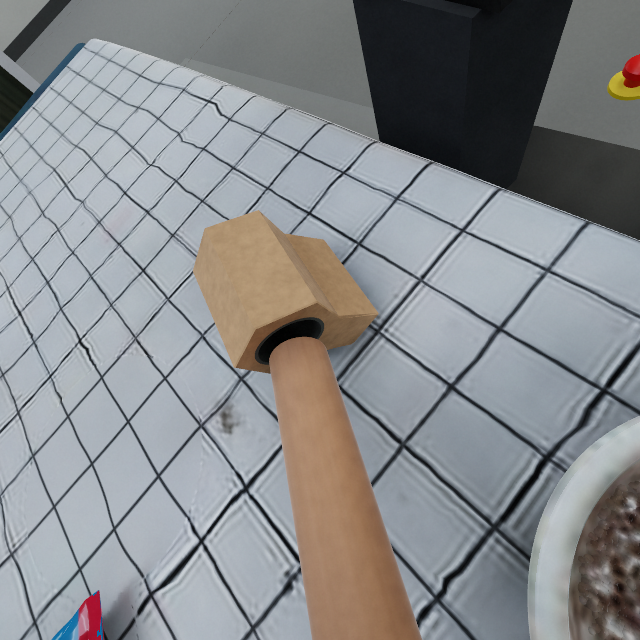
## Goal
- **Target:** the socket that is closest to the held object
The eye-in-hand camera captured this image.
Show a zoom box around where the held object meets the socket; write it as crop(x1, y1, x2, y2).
crop(110, 270, 470, 630)
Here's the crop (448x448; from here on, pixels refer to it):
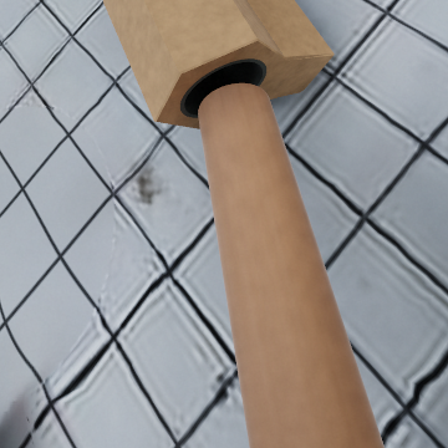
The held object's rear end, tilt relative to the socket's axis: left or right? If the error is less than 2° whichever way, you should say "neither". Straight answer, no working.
left
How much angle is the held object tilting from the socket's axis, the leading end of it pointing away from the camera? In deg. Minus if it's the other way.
17
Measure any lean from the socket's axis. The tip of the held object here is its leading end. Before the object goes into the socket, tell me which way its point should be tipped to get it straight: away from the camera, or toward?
Toward
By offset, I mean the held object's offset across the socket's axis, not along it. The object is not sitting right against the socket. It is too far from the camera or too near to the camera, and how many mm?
Too far from the camera, by 2.1 mm.
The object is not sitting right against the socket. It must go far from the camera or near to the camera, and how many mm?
Near to the camera, by 2.1 mm.
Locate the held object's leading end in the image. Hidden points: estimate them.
[234, 107]
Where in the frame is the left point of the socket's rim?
[186, 111]
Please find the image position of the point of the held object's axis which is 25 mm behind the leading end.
[248, 167]
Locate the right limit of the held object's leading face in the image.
[268, 94]
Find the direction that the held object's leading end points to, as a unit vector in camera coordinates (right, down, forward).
[-0.23, -0.68, 0.69]
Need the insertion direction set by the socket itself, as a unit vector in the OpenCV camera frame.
[-0.47, -0.76, 0.45]
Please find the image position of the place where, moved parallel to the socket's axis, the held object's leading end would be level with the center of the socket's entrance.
[225, 92]
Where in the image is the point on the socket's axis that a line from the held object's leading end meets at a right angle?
[233, 105]
